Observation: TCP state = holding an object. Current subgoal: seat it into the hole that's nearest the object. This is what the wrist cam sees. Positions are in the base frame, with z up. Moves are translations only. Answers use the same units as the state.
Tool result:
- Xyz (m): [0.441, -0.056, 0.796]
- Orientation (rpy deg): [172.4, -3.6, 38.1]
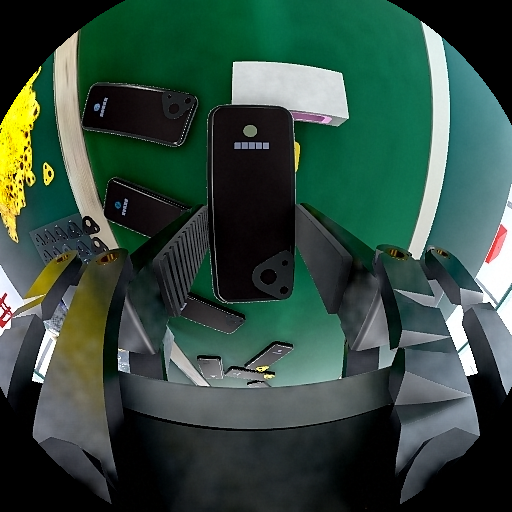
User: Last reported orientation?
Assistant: [172.4, -3.6, 38.1]
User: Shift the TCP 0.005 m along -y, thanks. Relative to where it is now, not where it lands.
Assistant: [0.000, -0.005, 0.000]
